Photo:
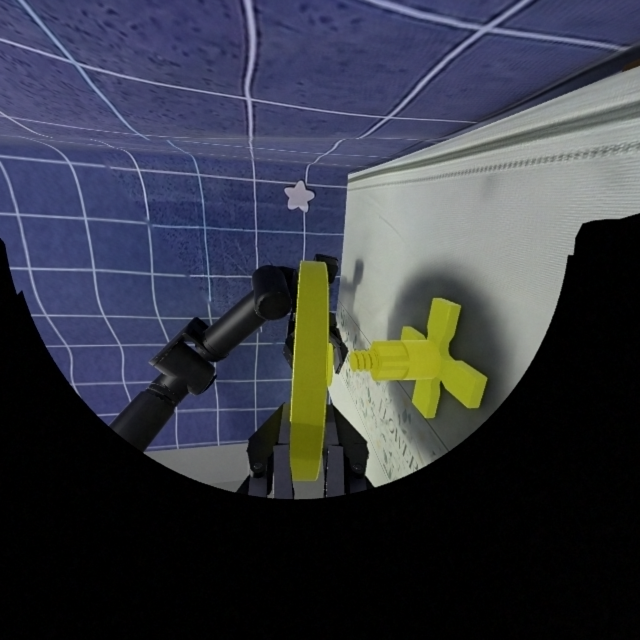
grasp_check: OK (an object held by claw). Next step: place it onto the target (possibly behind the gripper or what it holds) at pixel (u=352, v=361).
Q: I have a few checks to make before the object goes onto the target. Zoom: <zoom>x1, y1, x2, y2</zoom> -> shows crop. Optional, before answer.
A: <zoom>260, 300, 360, 400</zoom>
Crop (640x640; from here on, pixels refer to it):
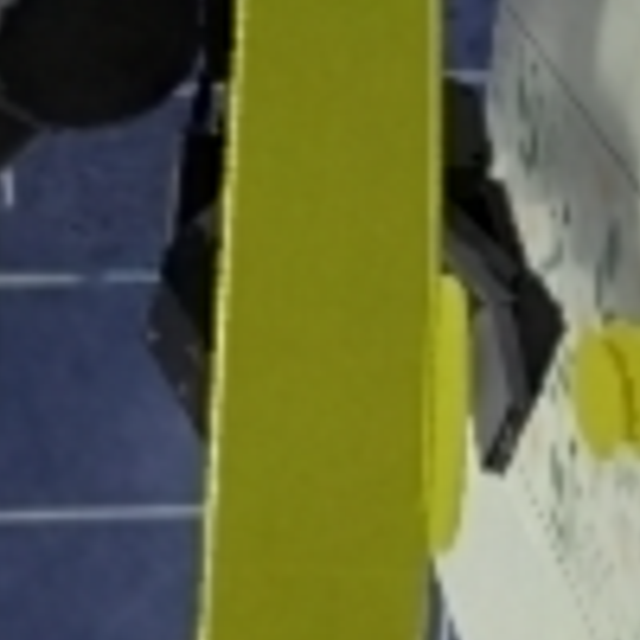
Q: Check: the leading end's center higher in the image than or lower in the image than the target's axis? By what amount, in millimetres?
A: Lower, 3 mm
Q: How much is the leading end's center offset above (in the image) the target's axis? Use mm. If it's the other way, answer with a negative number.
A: -3
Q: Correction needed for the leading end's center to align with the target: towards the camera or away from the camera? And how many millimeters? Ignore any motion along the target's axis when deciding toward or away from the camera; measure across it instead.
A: Unclear from this view: probably between 3 mm towards and 10 mm away. I'd look again from closer, or from another side.
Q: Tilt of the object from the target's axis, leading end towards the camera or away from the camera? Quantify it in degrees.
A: Towards, 7 degrees
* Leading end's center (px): [453, 414]
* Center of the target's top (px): [591, 393]
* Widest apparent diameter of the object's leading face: 276 px
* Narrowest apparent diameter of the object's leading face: 31 px
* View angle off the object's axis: 83 degrees
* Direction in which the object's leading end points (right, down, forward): [1.00, 0.05, 0.07]
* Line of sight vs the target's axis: 72 degrees
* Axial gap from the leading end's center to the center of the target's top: 24 mm
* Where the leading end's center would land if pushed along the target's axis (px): [602, 410]
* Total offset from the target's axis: 6 mm
